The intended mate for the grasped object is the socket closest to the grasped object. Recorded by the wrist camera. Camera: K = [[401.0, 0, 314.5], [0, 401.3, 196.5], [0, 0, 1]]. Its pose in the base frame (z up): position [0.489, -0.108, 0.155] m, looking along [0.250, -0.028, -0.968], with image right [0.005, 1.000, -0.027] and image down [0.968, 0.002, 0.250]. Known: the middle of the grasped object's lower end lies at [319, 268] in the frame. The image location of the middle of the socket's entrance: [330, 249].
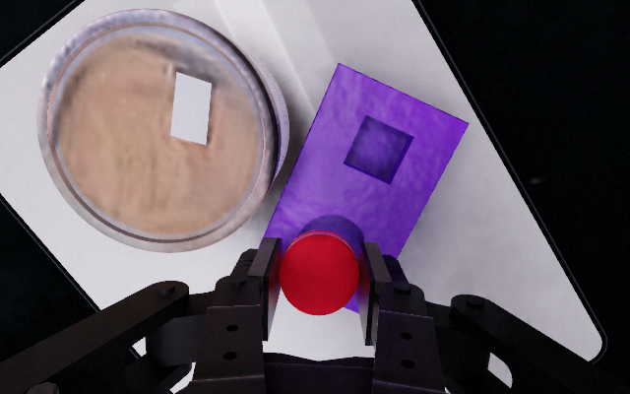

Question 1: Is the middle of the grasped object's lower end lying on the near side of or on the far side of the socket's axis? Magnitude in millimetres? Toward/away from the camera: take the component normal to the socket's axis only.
near side, 2.6 mm
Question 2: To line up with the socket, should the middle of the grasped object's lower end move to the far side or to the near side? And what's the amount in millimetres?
far side, 2.6 mm
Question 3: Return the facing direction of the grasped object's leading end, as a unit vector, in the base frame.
[0.24, -0.01, -0.97]
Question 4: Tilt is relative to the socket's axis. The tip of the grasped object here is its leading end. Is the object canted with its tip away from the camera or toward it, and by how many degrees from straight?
Tip away from the camera, 14°
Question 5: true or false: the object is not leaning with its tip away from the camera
false
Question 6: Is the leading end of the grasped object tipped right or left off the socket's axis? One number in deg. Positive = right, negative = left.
0
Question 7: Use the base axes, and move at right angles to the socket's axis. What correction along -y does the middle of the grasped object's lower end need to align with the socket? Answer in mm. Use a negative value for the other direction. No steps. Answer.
-4.8
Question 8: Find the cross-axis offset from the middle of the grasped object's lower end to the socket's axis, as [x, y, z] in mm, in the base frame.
[2.6, 4.8, 0.0]
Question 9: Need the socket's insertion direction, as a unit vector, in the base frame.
[0.00, 0.00, -1.00]
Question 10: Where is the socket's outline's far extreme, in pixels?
[330, 282]
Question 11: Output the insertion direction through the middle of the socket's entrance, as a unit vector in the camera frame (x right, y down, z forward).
[0.03, -0.25, 0.97]
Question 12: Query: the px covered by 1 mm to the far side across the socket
2.0
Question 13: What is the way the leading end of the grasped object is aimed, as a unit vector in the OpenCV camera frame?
[0.02, -0.01, 1.00]
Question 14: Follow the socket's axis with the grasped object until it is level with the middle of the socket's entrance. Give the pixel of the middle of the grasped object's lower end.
[320, 243]
